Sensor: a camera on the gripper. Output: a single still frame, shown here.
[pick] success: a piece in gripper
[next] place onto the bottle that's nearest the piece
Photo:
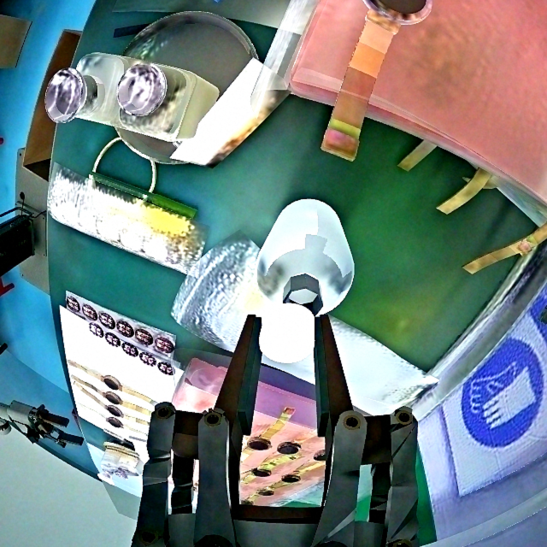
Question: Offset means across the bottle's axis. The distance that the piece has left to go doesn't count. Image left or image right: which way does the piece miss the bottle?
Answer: Image left

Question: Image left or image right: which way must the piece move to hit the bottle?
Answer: Image right

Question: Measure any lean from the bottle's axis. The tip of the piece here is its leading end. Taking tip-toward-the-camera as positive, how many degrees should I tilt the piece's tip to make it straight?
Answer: -7 degrees

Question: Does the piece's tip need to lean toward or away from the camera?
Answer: It needs to lean away from the camera.

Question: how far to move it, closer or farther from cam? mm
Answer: closer, 4.0 mm
